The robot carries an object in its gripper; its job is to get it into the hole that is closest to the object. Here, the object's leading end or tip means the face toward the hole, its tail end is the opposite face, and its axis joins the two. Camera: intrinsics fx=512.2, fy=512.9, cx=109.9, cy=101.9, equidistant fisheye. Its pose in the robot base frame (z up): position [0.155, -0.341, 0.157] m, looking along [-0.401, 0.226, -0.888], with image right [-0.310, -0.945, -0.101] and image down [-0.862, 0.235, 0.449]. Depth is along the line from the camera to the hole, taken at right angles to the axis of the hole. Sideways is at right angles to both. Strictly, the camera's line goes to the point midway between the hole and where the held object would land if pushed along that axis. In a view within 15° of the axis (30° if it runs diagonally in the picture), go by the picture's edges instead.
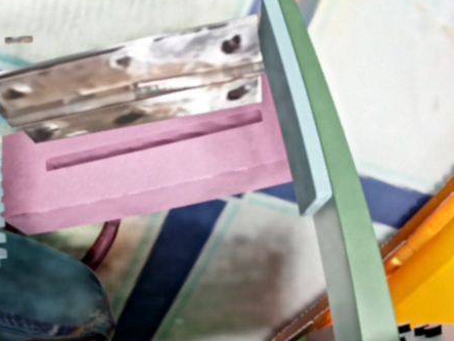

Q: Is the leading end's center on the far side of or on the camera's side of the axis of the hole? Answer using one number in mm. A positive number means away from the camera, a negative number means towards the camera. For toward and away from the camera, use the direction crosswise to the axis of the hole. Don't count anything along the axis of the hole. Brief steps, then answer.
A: Leading end at [146, 122], hole at [150, 141]
Gap along the axis ≈ 14.8 mm
Pushed straight in, it lands at [157, 142]
Its miss has a component of 4.9 px towards the camera
Scale that way ≈ 2.68 px/mm
Offset = 4.9 / 2.68 = 1.8 mm
=> -1.8

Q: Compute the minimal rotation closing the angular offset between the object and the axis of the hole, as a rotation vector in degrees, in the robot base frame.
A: [-3, 1, 5]

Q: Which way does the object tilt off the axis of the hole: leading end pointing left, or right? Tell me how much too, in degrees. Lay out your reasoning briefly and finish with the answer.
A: Leading end at [146, 122]
30 mm back along its center line: [127, 67]
If it were straight, that would be at [115, 68]
The difference has a component of 11.1 px right
At about 3.97 px/mm, that's 11.1 / 3.97 = 2.8 mm
Its tail end leans asin(2.8 / 30) = 5° that way, so its leading end points left
=> 5° left

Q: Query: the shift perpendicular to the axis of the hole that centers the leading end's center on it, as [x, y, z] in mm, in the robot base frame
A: [0.6, 2.5, -0.9]

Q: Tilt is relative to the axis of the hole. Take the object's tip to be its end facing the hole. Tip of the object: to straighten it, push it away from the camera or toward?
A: Toward

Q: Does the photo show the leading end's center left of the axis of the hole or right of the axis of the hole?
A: Right

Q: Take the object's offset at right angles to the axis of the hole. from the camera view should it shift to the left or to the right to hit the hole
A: to the left

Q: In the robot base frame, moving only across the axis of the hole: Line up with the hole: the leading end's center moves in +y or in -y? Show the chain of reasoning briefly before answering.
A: Move right ≈ -2.0 mm, along [0.18, -0.94, -0.28]
Move away from the camera ≈ 1.8 mm, along [0.51, 0.33, -0.79]
y: -2.0 × -0.94 + 1.8 × 0.33 = 2.5 mm
=> +y

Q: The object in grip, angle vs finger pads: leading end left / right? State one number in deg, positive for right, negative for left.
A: -1
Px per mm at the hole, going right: 3.1
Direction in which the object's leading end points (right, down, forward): [0.21, 0.49, 0.85]
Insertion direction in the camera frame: [0.32, 0.49, 0.82]
